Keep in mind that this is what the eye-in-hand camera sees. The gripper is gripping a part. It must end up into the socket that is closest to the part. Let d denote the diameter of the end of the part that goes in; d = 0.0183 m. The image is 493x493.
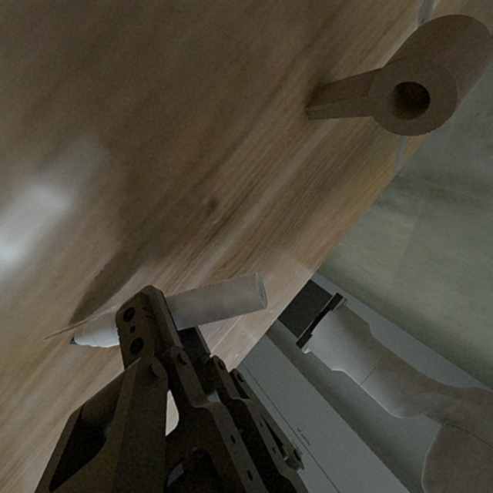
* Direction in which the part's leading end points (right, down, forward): [0.93, -0.29, -0.21]
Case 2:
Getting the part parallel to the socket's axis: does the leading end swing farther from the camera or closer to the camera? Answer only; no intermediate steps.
Farther
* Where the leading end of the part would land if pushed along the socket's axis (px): (415, 105)
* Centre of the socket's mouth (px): (406, 102)
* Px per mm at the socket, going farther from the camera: 2.0
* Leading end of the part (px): (261, 289)
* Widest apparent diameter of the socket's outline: 44 px
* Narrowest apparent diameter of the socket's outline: 38 px
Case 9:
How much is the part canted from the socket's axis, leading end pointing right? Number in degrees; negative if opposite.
+34
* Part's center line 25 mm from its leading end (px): (214, 302)
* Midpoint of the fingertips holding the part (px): (158, 314)
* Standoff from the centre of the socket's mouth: 120.6 mm
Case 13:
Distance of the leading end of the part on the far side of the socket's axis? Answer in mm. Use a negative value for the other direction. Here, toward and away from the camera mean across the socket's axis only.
-0.9
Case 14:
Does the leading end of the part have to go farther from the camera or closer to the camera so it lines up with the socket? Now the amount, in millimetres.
0.9 mm farther
